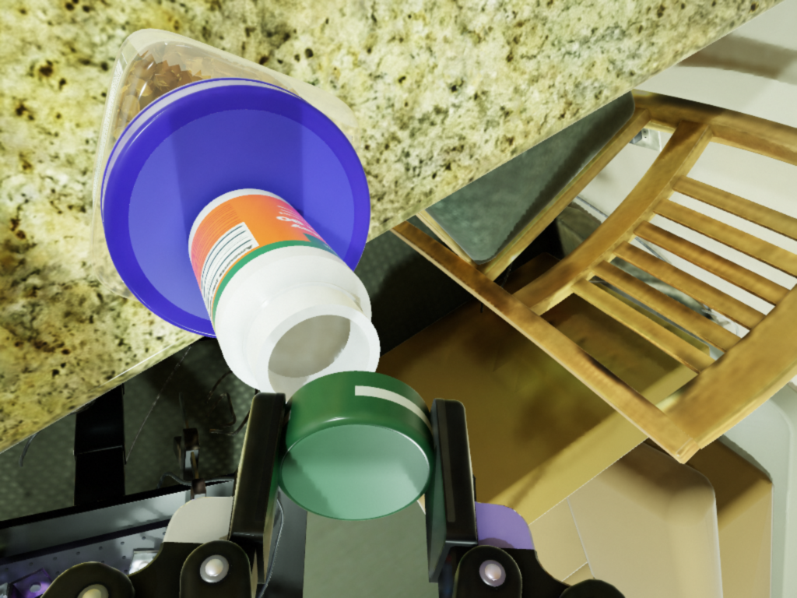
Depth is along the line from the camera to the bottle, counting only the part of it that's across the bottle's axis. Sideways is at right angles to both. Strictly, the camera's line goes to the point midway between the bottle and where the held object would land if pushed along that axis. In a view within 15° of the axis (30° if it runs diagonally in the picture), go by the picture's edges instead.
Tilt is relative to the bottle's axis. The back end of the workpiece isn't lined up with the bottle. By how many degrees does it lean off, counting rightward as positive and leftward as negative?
-23.1°
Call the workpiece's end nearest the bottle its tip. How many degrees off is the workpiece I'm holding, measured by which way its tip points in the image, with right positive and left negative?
23.1°
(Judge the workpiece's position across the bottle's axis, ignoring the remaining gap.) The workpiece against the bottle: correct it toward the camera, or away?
toward the camera
